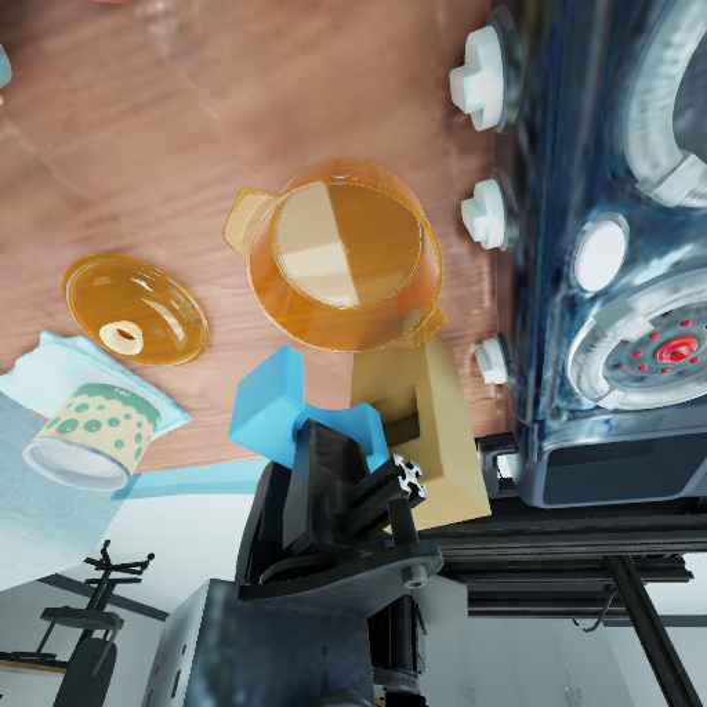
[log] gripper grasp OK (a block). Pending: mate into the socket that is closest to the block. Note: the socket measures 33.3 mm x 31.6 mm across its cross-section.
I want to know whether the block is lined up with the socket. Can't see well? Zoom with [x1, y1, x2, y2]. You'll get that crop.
[220, 320, 470, 570]
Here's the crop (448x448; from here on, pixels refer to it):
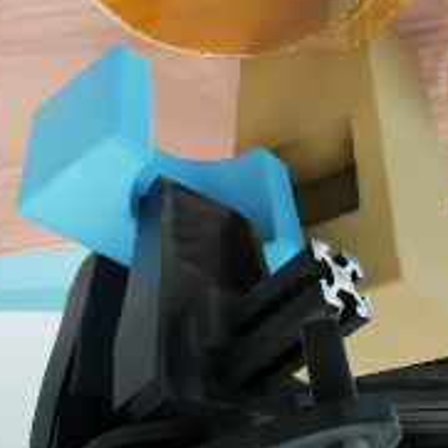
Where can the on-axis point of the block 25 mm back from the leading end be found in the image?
[191, 197]
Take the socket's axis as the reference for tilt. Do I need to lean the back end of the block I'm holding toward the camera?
No.
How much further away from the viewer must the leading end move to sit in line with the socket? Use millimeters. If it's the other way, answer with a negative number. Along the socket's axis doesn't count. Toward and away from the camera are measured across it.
-0.4
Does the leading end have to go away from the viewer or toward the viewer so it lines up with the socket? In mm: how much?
0.4 mm toward
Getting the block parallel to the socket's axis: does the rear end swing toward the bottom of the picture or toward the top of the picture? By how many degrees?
2.5° up
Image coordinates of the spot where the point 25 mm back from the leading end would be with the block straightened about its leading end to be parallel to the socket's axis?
[192, 192]
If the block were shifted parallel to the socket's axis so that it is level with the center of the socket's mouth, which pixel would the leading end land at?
[259, 239]
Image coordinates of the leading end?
[254, 235]
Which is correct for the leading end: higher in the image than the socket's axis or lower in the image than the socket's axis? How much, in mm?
20.5 mm lower
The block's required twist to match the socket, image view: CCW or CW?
CW
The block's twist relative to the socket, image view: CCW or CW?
CCW
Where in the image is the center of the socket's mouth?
[303, 178]
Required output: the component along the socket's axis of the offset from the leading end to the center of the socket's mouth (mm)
2.3
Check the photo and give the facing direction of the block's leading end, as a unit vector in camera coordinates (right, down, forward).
[0.64, 0.54, 0.55]
